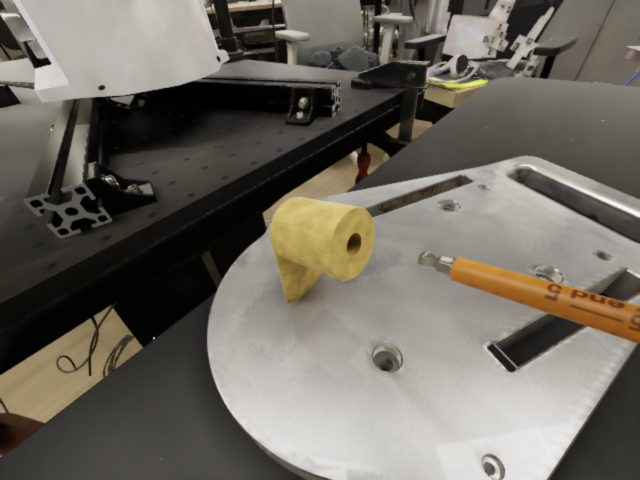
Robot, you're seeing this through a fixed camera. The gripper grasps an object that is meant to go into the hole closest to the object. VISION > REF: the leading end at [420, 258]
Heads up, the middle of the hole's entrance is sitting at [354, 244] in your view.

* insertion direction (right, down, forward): [-0.72, -0.21, 0.66]
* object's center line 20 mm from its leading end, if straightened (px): [486, 275]
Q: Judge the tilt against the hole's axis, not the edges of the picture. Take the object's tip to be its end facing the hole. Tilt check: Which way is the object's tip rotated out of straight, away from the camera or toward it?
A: The tip is rotated 5° away from the camera.
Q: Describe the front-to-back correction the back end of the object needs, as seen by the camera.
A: Leaning away from the camera
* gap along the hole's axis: 21.5 mm
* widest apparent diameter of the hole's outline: 24 px
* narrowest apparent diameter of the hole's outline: 13 px
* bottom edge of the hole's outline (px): [351, 256]
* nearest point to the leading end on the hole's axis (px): [409, 259]
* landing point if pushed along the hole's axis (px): [367, 244]
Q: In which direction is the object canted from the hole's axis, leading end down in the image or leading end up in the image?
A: up
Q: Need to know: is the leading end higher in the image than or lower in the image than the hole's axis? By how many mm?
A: 1.5 mm higher
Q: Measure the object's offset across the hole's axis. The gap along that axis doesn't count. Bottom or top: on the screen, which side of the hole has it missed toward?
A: top
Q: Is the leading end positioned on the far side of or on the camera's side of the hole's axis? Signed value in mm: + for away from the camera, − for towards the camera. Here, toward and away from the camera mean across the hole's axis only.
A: 9.0
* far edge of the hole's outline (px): [360, 246]
